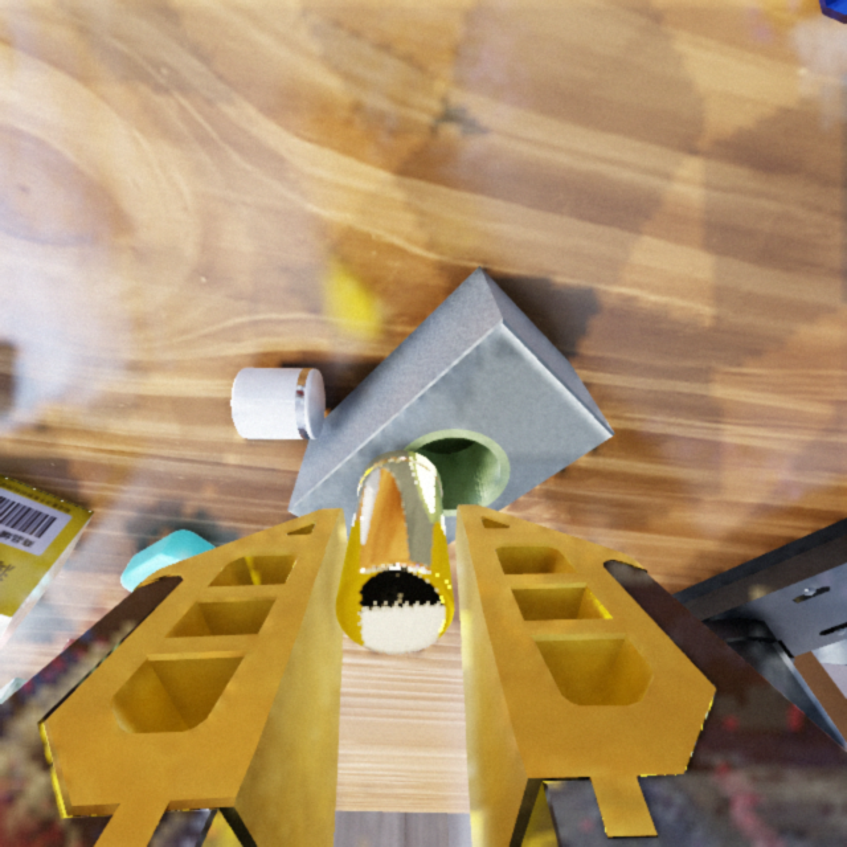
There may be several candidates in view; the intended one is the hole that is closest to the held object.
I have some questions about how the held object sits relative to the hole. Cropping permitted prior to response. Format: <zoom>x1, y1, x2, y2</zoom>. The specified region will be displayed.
<zoom>230, 410, 620, 800</zoom>
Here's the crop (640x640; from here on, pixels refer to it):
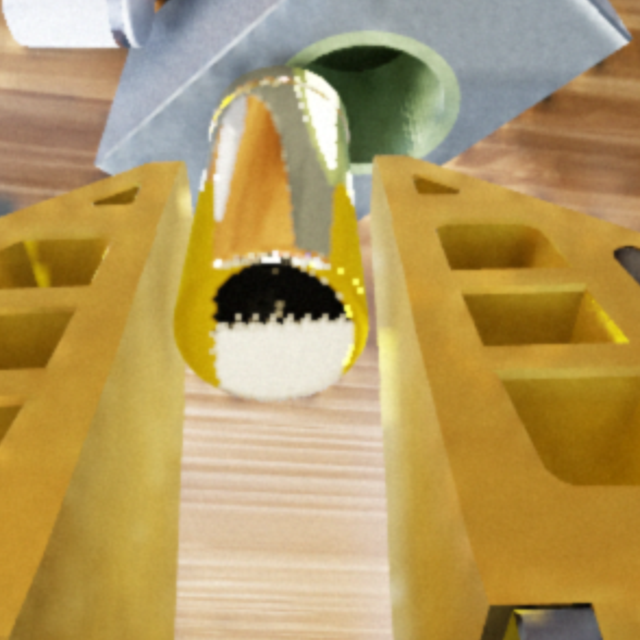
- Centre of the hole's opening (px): [363, 108]
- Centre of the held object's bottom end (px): [279, 126]
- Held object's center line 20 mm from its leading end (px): [277, 206]
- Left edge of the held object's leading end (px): [211, 129]
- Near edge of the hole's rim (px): [363, 44]
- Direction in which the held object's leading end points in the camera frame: [-0.03, -0.39, 0.92]
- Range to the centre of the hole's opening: 11.6 cm
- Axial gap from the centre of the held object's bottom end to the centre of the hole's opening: 4.3 mm
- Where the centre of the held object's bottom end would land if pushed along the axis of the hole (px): [280, 107]
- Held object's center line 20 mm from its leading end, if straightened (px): [276, 231]
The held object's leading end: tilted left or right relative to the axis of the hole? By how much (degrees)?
1° left
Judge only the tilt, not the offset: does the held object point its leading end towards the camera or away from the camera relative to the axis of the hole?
Away
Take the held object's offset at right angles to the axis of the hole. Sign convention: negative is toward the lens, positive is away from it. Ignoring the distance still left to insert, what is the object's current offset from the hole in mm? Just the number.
-1.0
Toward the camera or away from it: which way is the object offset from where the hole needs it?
Toward
